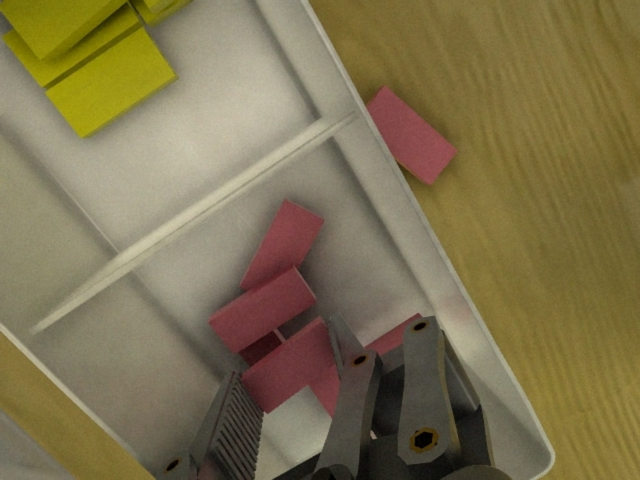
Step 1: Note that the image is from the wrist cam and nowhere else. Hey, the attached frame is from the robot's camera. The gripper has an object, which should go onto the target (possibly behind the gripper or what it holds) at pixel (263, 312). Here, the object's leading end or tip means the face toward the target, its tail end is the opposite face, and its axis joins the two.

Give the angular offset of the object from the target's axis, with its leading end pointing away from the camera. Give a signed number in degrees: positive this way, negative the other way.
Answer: +4
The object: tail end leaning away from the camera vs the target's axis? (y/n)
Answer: no
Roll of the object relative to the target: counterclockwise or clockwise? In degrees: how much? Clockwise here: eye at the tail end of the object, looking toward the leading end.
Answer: counterclockwise, 5°
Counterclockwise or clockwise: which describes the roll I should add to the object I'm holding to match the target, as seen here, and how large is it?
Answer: Clockwise, 5°.
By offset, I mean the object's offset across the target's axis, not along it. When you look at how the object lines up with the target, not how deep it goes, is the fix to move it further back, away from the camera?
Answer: No
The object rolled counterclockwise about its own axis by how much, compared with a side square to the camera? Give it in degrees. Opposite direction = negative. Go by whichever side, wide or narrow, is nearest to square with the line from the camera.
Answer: +35
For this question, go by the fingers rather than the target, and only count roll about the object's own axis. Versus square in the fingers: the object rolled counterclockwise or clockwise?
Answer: counterclockwise
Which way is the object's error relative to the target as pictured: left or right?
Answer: Right
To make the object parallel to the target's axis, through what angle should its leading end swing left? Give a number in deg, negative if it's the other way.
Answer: +2
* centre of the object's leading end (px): (293, 360)
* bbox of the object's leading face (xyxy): [240, 315, 345, 405]
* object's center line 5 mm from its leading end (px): (293, 366)
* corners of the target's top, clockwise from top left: (206, 322), (293, 267), (318, 302), (234, 355)
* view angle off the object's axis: 28°
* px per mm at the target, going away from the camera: 2.0
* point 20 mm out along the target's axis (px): (262, 334)
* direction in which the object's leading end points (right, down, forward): [-0.09, -0.19, 0.98]
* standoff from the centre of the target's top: 4 mm
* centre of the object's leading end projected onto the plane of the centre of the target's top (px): (292, 356)
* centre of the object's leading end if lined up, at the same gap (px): (263, 316)
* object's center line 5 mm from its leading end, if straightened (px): (294, 367)
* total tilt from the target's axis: 5°
